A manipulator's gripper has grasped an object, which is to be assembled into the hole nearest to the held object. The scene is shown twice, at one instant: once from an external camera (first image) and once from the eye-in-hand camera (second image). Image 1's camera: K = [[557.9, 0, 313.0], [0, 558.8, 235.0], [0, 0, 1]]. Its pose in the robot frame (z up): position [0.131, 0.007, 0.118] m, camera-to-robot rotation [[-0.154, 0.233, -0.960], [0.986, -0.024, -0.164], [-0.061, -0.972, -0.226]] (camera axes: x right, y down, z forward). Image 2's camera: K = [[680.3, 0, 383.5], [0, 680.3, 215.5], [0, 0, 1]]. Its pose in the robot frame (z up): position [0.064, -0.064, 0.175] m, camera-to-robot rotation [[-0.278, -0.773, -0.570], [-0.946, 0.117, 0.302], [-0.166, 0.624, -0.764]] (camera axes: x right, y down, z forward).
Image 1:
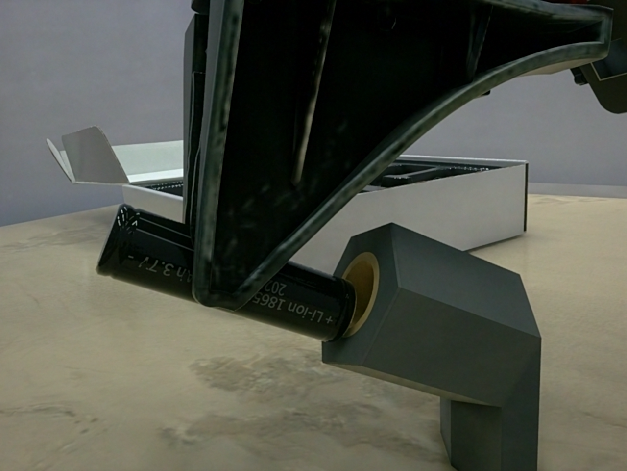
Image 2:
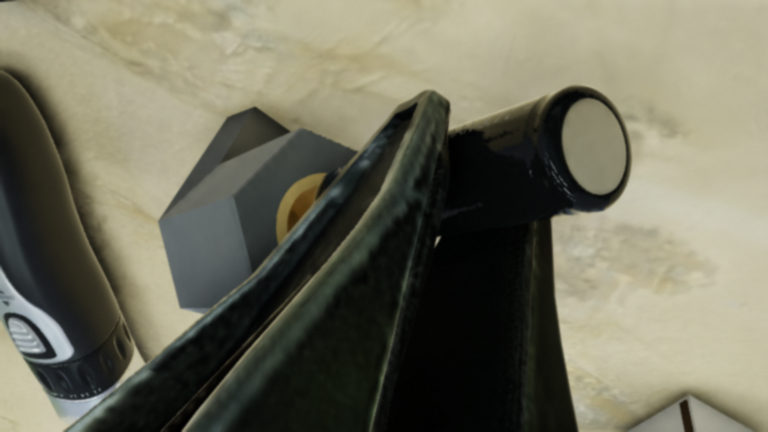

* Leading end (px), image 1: (342, 312)
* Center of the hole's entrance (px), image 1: (354, 294)
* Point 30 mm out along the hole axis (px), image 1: (258, 260)
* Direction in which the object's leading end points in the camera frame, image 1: [0.87, 0.33, 0.35]
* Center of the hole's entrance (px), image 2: (328, 230)
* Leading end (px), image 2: (346, 208)
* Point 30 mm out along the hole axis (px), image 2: (412, 214)
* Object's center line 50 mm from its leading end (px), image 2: (509, 170)
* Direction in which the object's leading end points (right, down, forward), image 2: [-0.57, 0.11, 0.82]
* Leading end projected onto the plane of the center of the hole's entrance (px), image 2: (344, 209)
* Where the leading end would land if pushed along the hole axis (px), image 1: (345, 313)
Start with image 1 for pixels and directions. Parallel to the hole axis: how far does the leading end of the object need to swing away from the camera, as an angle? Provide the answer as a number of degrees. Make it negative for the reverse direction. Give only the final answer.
-1
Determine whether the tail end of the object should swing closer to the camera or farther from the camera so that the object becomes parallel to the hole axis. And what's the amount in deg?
Farther, 1°
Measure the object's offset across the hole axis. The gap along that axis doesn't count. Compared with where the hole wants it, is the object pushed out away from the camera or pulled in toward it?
Pushed out
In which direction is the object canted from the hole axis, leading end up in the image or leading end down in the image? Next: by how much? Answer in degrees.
0°
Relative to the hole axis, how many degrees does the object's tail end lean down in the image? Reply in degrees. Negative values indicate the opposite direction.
0
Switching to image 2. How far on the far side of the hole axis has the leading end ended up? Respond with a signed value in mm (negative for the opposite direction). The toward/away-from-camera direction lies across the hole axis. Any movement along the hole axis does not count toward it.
5
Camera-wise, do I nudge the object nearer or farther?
nearer
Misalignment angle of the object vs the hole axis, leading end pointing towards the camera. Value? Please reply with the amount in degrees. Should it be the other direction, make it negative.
-1
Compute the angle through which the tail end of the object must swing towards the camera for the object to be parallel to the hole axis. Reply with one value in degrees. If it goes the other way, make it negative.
-1
